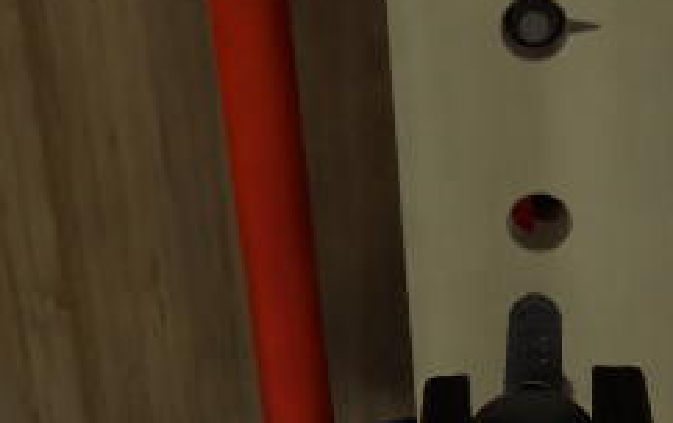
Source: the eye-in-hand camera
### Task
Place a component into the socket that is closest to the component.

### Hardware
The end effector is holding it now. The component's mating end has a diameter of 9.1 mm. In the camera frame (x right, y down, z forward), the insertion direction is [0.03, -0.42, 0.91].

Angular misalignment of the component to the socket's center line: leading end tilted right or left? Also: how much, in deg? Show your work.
Leading end at (535, 305)
30 mm back along its center line: (533, 400)
If it were straight, that would be at (532, 392)
The difference has a component of 0.6 px right
At about 6.54 px/mm, that's 0.6 / 6.54 = 0.1 mm
Its rear end leans asin(0.1 / 30) = 0° that way
Answer: 0°

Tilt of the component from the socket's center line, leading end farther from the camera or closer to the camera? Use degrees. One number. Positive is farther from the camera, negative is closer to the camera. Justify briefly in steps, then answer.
Leading end at (535, 305)
30 mm back along its center line: (533, 400)
If it were straight, that would be at (532, 392)
The difference has a component of 8.0 px farther from the camera
At about 5.68 px/mm, that's 8.0 / 5.68 = 1.4 mm
Its rear end leans asin(1.4 / 30) = 3° that way, so its leading end points closer to the camera
Answer: -3
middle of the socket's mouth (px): (539, 222)
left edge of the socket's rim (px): (509, 222)
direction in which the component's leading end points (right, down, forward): [0.03, -0.46, 0.89]
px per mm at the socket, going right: 4.9
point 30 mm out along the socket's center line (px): (537, 285)
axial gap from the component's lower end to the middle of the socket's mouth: 41.3 mm
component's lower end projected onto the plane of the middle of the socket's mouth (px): (537, 215)
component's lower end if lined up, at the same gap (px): (537, 313)
